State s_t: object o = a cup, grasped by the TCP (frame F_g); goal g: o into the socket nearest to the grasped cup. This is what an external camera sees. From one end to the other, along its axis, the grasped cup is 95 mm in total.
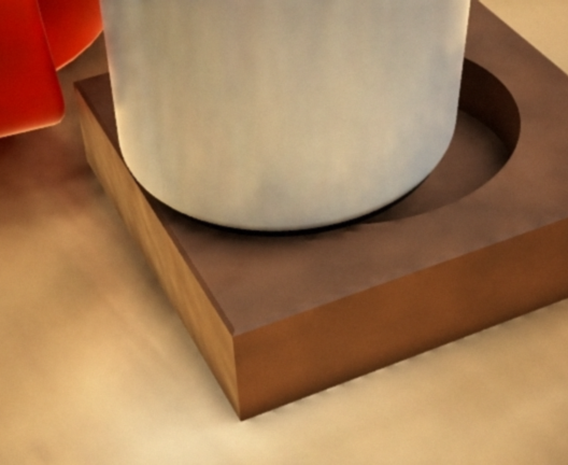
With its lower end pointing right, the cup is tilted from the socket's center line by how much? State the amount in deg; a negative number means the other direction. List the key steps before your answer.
Lower end at [287, 131]
30 mm back along its center line: [284, 9]
If it were straight, that would be at [280, 4]
The difference has a component of 3.2 px right
At about 5.2 px/mm, that's 3.2 / 5.2 = 0.6 mm
Its tail end leans asin(0.6 / 30) = 1° that way, so its lower end points left
So: -1

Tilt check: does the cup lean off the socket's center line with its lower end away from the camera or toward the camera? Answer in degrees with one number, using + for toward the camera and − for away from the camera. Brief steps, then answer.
If it were straight, the cup would be seen about 54° from end-on
It's seen about 51° from end-on
Its tail end leans 54 - 51 = 3° toward the camera, so its lower end points away from the camera
So: -3

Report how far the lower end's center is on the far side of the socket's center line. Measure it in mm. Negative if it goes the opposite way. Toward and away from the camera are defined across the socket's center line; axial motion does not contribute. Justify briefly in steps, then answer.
Lower end at [287, 131], socket at [354, 123]
Gap along the axis ≈ 2.7 mm
Pushed straight in, it lands at [288, 141]
Its miss has a component of 16.0 px toward the camera
Scale that way ≈ 2.77 px/mm
Offset = 16.0 / 2.77 = 5.8 mm
So: -5.8
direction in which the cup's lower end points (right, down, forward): [0.03, 0.72, 0.69]
